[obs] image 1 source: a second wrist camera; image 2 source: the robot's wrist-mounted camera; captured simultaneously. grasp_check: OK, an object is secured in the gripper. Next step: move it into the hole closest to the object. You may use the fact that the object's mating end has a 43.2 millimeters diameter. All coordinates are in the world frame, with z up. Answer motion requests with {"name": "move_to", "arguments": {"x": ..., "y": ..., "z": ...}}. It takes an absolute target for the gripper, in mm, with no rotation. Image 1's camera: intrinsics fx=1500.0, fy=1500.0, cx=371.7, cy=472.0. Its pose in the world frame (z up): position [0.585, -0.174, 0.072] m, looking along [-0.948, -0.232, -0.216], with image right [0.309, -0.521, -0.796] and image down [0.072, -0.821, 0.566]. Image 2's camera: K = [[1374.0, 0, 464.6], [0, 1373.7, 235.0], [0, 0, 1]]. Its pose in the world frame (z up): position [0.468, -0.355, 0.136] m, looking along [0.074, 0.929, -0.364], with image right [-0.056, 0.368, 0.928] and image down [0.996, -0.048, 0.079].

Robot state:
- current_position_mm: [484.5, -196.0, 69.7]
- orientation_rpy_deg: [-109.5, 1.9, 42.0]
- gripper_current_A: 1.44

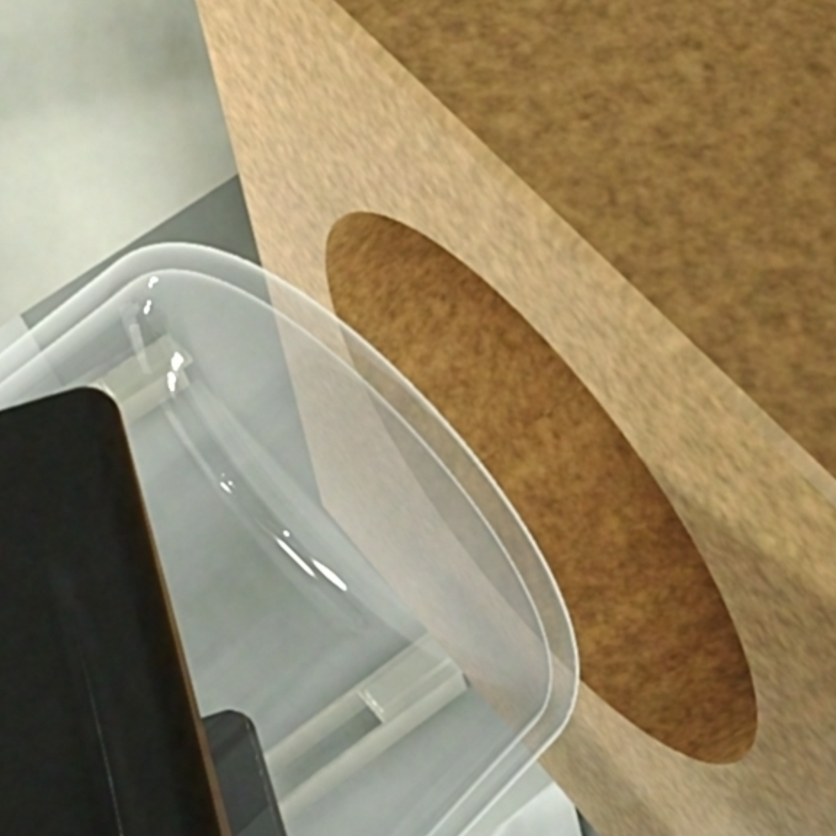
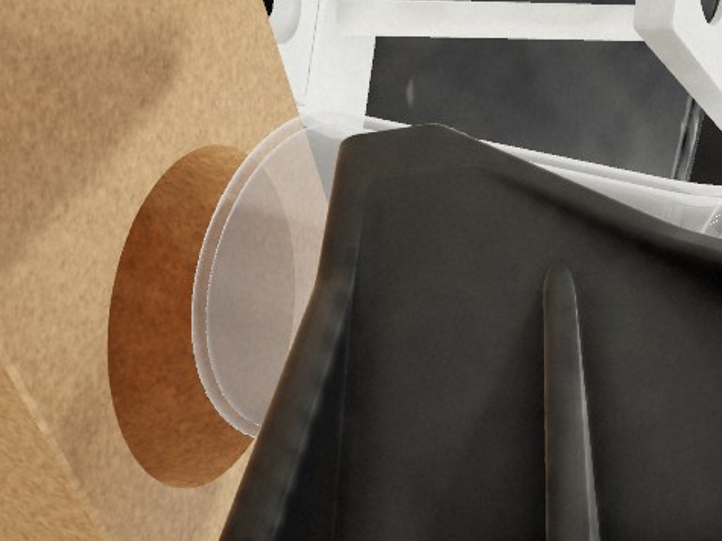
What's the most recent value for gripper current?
1.44 A
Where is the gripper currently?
[484.5, -196.0, 69.7]
